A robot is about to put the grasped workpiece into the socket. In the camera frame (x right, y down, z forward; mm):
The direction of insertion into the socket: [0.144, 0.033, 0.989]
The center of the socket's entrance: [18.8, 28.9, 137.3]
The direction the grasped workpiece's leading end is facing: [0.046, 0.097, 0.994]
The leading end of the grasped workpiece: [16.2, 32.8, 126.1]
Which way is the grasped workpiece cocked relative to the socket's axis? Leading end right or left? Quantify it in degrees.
Left, 6°
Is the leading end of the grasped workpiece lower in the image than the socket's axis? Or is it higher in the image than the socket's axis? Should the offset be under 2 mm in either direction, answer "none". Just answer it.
Lower
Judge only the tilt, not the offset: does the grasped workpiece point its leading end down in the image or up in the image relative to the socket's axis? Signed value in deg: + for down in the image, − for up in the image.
4
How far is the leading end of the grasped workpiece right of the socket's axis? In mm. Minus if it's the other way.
-1
